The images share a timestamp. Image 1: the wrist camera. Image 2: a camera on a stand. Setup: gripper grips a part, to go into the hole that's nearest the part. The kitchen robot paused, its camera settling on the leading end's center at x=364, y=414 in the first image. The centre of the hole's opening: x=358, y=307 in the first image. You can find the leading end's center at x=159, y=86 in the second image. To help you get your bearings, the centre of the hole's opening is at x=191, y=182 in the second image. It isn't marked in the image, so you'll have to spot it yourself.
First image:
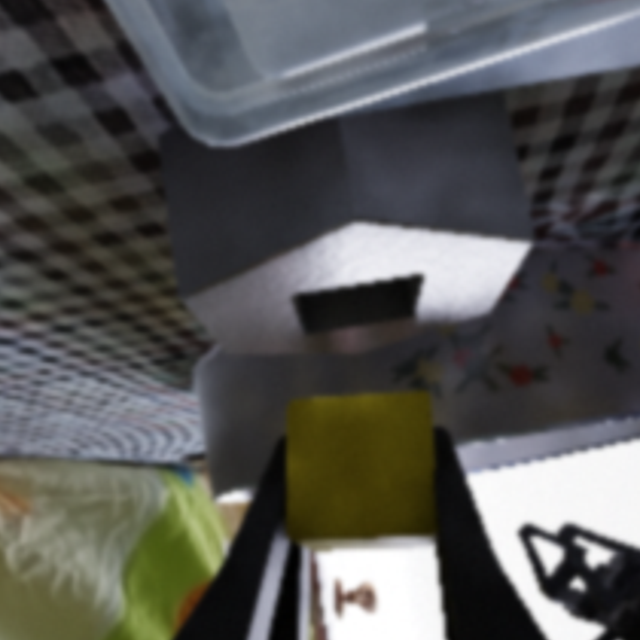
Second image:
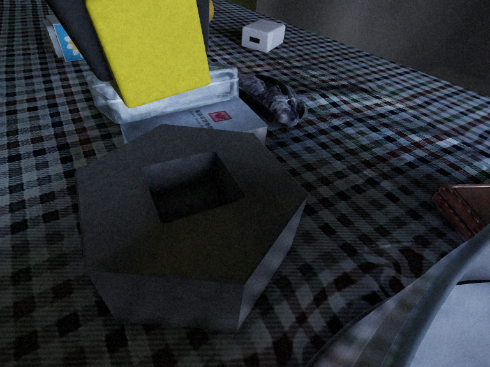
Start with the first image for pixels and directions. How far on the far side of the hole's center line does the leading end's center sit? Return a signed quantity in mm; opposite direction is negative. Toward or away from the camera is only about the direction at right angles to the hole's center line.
-18.4

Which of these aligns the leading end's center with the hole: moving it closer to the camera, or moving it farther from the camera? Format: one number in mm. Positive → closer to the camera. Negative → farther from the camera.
-18.4

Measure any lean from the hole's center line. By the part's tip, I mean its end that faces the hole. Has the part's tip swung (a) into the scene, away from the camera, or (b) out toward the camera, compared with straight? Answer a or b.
a

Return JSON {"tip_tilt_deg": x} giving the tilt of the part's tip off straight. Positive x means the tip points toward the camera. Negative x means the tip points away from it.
{"tip_tilt_deg": -8.7}

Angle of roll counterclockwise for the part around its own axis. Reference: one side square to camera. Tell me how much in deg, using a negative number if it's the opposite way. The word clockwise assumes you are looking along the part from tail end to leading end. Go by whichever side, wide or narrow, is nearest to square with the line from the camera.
4.8

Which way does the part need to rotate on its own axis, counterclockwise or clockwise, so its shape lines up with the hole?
Clockwise

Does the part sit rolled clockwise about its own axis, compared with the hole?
No

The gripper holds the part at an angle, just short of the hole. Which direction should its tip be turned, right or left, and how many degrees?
Left, 7.0 degrees

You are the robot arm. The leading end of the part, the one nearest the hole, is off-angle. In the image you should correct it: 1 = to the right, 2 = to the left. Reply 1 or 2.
2
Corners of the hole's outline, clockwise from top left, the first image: x=289, y=294, x=425, y=272, x=414, y=317, x=303, y=335
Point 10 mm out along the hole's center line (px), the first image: x=365, y=345
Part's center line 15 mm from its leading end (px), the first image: x=366, y=484
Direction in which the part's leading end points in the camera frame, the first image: [-0.03, -0.96, 0.27]
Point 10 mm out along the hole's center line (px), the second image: x=190, y=161
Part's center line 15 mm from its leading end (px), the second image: x=145, y=36
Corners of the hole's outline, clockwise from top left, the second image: x=141, y=167, x=214, y=150, x=246, y=198, x=161, y=224
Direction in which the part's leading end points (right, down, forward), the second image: [0.10, 0.77, 0.63]
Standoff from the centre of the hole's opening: 29.6 mm
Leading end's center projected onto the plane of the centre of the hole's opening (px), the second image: x=169, y=155
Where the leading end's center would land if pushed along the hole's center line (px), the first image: x=341, y=280

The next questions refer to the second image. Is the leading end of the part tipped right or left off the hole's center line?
Right

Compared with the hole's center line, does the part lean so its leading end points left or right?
Right
